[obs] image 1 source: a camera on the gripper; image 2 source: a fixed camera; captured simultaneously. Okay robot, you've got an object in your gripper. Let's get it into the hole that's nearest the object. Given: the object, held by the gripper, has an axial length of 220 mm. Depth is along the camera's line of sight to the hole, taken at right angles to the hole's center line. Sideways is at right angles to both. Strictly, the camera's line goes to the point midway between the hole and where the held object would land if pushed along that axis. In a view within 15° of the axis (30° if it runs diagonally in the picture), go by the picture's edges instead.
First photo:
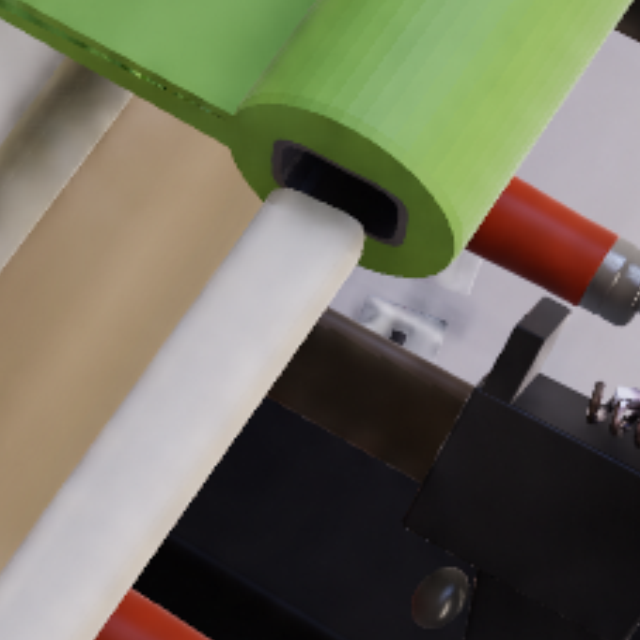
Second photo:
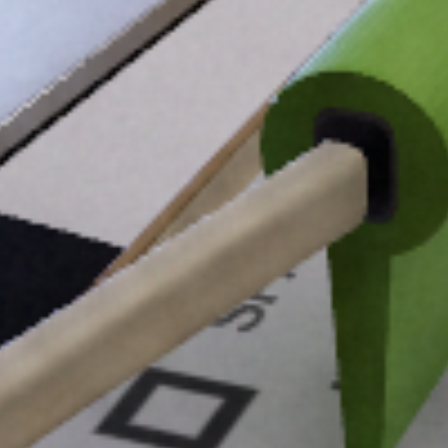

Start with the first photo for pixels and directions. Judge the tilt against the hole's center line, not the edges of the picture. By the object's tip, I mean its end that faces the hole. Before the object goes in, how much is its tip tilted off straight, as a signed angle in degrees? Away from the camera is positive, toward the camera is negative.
+12°
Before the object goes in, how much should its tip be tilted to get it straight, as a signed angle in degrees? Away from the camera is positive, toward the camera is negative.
-12°
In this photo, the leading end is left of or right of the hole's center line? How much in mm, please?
0.0 mm
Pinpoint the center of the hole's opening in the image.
(338, 193)
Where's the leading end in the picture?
(318, 221)
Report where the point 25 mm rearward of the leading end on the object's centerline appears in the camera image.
(71, 576)
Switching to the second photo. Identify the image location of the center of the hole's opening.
(355, 166)
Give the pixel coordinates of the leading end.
(346, 180)
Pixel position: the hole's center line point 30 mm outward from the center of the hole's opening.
(140, 422)
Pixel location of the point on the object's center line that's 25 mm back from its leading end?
(90, 345)
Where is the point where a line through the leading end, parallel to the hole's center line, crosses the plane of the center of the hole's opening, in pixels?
(357, 167)
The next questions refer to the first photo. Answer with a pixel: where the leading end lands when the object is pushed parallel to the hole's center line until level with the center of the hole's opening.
(337, 194)
